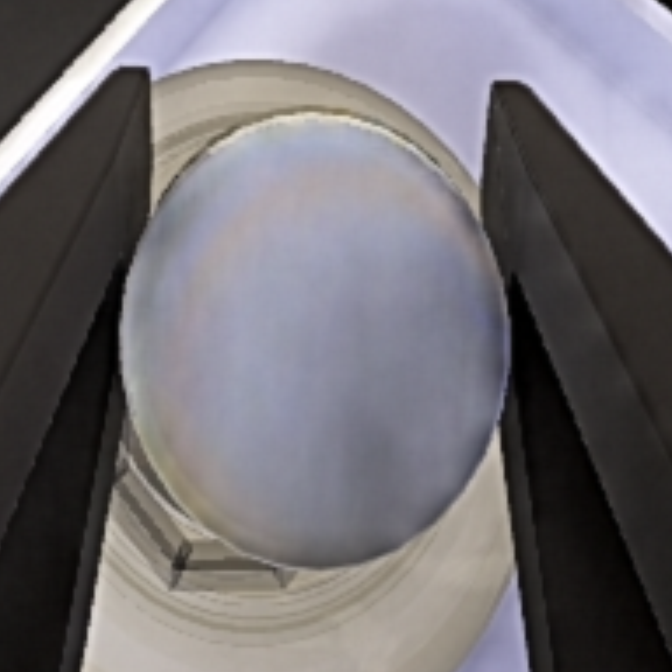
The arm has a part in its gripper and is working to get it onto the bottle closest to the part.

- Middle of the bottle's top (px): [229, 421]
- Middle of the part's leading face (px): [312, 306]
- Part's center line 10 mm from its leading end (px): [313, 317]
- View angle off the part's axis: 4.4 degrees
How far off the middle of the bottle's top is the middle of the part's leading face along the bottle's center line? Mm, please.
Unclear from nearly end-on: roughly 0 to 14 mm. A look from the side would settle it.
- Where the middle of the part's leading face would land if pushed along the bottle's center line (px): [310, 305]
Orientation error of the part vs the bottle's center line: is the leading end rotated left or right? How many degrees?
1.0 degrees right
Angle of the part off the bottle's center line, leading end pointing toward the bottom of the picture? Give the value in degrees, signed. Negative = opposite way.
-4.1
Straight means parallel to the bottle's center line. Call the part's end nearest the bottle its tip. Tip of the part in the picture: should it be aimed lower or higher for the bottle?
lower
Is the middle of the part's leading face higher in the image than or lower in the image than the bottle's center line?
Higher
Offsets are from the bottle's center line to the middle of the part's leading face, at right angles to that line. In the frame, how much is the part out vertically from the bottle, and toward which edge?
9.1 mm, toward the top edge
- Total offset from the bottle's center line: 11.8 mm
